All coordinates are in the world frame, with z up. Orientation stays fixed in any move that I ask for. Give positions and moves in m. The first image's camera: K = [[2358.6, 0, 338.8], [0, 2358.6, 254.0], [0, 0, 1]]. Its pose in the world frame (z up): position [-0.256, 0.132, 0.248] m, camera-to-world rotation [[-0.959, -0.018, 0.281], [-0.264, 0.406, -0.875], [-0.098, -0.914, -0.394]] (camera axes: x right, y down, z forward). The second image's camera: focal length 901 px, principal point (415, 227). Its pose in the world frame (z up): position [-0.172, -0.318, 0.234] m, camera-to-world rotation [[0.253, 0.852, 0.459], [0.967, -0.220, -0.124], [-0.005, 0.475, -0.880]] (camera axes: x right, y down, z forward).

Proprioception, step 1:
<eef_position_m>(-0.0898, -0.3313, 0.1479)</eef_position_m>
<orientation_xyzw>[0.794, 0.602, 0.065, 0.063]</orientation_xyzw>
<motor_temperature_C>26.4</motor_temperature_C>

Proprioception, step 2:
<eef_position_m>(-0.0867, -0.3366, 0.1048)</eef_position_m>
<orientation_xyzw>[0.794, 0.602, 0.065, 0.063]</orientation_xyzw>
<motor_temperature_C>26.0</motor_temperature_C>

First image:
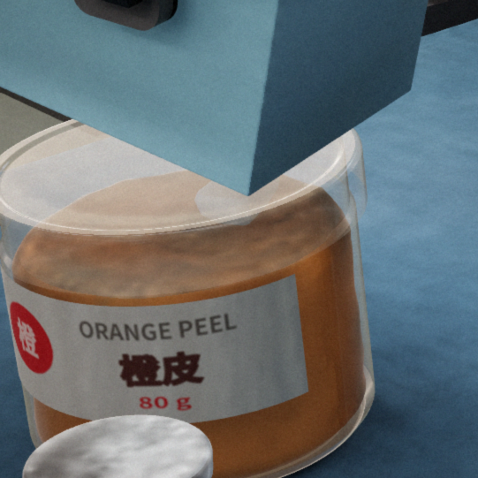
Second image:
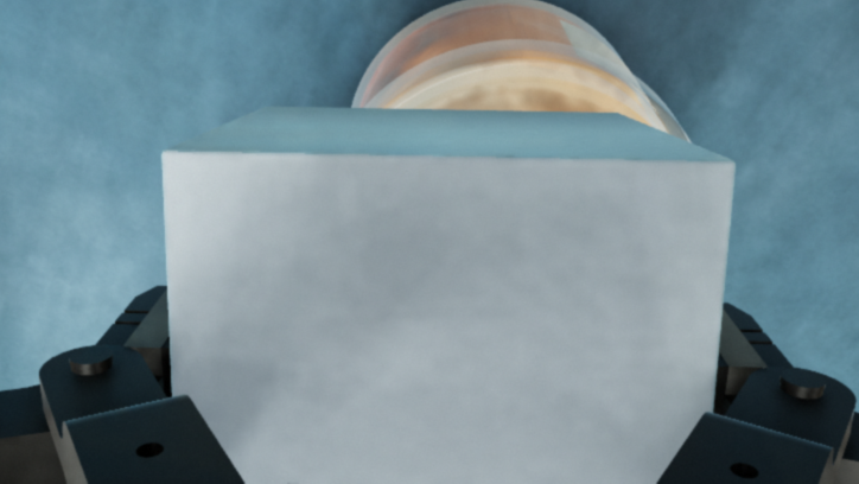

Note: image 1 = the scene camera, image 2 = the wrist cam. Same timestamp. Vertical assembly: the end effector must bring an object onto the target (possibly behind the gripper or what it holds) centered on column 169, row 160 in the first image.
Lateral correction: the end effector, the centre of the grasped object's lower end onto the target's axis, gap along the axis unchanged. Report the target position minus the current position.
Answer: (0.0040, 0.0164, 0.0000)

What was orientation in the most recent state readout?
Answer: [0.794, 0.602, 0.065, 0.063]

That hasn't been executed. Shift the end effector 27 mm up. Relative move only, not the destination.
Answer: (0.0000, 0.0000, 0.0270)

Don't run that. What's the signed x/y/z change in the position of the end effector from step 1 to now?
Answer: (0.0031, -0.0053, -0.0431)
